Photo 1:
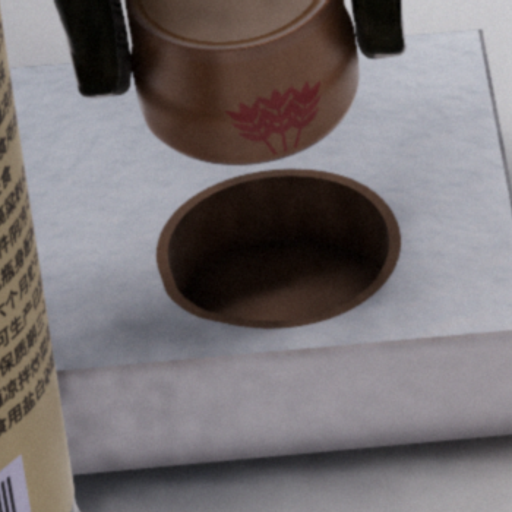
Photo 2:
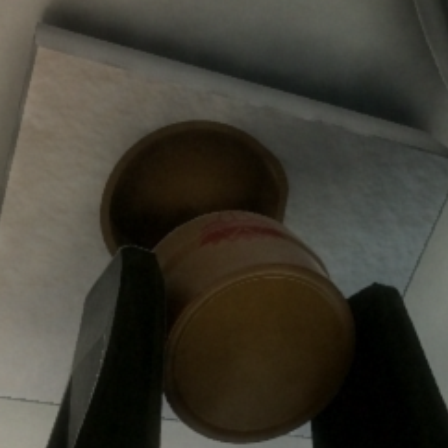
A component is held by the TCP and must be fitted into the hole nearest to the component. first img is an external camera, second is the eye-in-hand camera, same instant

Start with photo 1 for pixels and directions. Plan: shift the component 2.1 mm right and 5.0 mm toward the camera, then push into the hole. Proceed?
No. Swing the component's back end 3.5 degrees right and 4.5 degrees away from the camera, pivoting on its leading end. Then make that move, and guide it straight in.
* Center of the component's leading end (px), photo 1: [249, 91]
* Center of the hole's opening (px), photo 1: [277, 246]
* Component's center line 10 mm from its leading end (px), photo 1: [241, 42]
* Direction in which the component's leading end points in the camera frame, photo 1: [0.06, 0.66, 0.75]
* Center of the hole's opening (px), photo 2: [196, 210]
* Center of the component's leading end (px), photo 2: [223, 296]
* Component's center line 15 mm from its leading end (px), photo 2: [248, 336]
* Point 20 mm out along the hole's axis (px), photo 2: [213, 253]
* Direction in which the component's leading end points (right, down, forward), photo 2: [-0.29, -0.37, 0.88]
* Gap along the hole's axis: 26.7 mm
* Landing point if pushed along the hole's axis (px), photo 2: [199, 234]
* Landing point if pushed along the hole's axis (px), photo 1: [261, 227]
